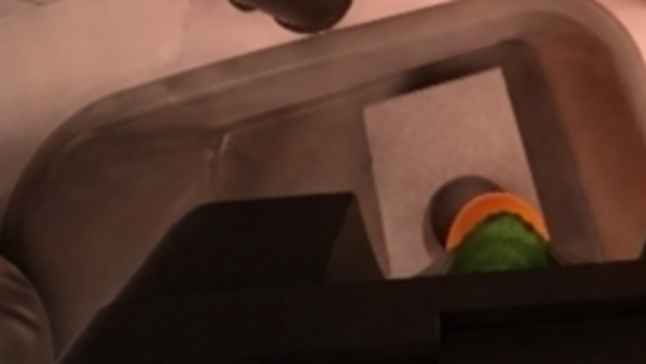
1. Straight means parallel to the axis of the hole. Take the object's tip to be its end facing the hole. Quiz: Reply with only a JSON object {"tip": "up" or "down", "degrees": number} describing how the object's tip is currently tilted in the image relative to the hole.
{"tip": "down", "degrees": 5}

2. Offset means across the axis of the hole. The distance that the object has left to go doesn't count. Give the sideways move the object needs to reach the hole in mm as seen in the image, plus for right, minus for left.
-11 mm

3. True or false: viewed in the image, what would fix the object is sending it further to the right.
False

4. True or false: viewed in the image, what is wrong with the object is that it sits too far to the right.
True

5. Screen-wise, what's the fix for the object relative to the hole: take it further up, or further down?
Take it further up on the screen.
